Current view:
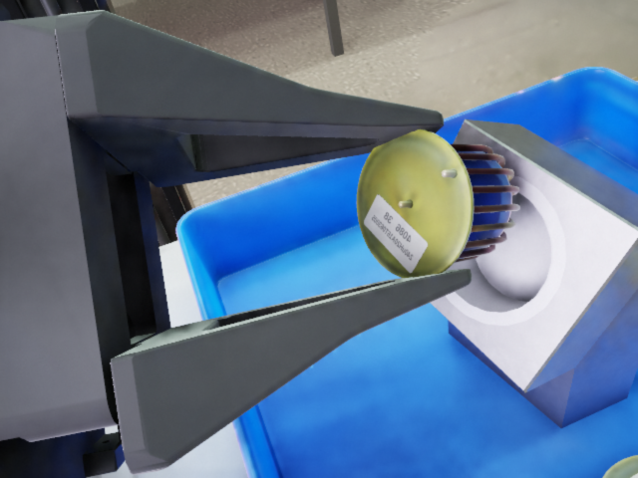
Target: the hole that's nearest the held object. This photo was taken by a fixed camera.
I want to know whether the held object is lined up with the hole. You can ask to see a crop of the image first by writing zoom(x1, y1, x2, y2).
zoom(258, 0, 638, 380)
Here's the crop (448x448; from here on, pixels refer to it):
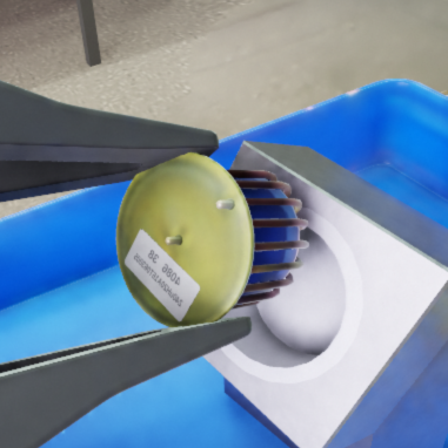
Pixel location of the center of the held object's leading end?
(254, 235)
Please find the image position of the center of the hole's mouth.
(272, 292)
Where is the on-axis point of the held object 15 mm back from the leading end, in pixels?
(212, 238)
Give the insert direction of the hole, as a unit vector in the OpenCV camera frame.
[0.76, -0.08, 0.65]
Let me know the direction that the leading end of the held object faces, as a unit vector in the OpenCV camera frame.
[0.78, -0.09, 0.62]
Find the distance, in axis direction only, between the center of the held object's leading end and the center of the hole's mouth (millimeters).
2 mm
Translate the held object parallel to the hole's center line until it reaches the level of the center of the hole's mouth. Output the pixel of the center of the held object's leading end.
(260, 235)
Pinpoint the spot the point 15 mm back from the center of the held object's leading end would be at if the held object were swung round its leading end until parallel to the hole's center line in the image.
(214, 238)
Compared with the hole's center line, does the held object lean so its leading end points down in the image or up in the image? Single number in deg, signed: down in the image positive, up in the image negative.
-0.5
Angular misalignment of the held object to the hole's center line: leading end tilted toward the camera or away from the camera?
Toward
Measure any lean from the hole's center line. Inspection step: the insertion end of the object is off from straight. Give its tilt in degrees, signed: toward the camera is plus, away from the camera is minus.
1.7°
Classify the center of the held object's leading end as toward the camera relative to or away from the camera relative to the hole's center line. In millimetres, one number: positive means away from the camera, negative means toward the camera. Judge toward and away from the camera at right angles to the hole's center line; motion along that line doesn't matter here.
1
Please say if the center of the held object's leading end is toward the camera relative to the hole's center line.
No
